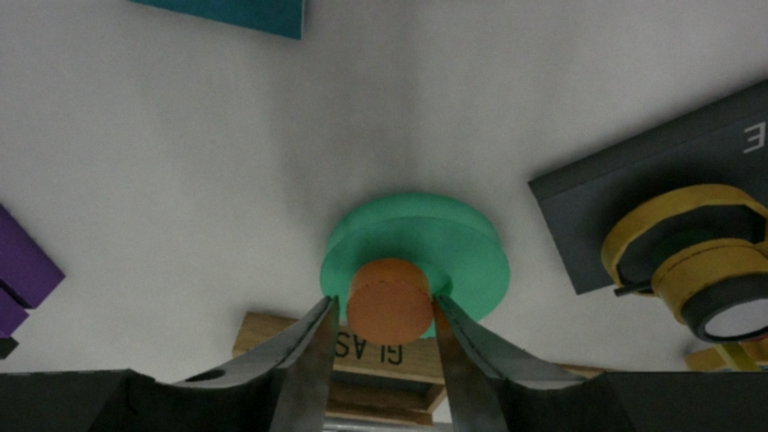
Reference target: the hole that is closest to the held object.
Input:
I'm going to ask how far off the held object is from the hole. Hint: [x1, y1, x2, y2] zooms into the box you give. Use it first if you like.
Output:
[270, 110, 520, 360]
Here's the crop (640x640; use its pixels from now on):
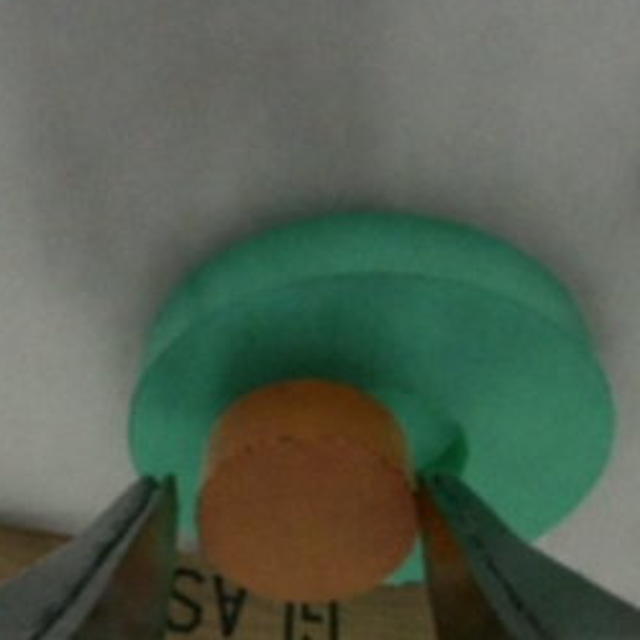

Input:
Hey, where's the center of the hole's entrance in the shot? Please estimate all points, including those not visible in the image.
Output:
(367, 457)

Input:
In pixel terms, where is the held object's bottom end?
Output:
(306, 462)

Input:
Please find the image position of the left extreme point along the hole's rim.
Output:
(268, 458)

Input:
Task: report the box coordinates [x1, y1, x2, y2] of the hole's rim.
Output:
[269, 390, 468, 515]

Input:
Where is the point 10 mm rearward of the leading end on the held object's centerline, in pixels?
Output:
(306, 503)

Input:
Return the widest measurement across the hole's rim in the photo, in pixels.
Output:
199

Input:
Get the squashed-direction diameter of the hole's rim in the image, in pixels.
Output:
125

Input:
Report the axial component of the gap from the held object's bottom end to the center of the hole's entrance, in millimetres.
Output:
8.3

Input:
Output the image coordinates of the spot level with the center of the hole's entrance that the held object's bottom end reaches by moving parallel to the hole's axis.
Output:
(307, 426)

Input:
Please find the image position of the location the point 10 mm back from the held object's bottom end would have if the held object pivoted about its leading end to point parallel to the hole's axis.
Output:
(306, 511)

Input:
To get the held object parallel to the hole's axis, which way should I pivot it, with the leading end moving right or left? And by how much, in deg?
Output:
1° right

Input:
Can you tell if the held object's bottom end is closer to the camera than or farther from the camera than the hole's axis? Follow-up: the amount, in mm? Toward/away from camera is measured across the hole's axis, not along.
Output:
9.2 mm closer

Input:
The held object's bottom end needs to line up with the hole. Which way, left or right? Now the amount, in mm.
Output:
11.0 mm right

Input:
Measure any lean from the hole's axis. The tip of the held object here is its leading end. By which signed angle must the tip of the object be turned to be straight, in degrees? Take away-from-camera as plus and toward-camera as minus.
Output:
-11°

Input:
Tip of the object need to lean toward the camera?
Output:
Yes
